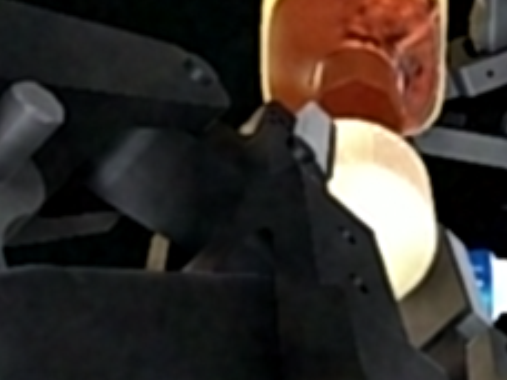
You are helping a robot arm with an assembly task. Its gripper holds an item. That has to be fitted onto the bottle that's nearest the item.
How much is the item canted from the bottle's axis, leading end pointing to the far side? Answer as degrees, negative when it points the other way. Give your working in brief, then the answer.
If it were straight, the item would be seen about 28° from end-on
It's seen about 21° from end-on
Its back end leans 28 - 21 = 7° to the near side, so its leading end points to the far side
Answer: 7
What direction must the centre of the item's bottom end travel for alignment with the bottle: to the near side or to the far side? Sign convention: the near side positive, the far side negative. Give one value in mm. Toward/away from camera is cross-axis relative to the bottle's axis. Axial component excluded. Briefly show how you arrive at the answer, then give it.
Leading end at [355, 188], bottle at [355, 121]
Gap along the axis ≈ 26.7 mm
Pushed straight on, it lands at [354, 136]
Its miss has a component of 15.2 px to the far side
Scale that way ≈ 3.78 px/mm
Offset = 15.2 / 3.78 = 4.0 mm
Answer: 4.0
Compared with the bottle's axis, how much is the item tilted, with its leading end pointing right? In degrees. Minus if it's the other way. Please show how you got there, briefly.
Leading end at [355, 188]
10 mm back along its center line: [354, 206]
If it were straight, that would be at [355, 211]
The difference has a component of 0.9 px left
At about 5.03 px/mm, that's 0.9 / 5.03 = 0.2 mm
Its back end leans asin(0.2 / 10) = 1° that way, so its leading end points right
Answer: 1
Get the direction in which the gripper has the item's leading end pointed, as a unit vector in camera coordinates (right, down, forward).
[0.02, -0.21, 0.98]
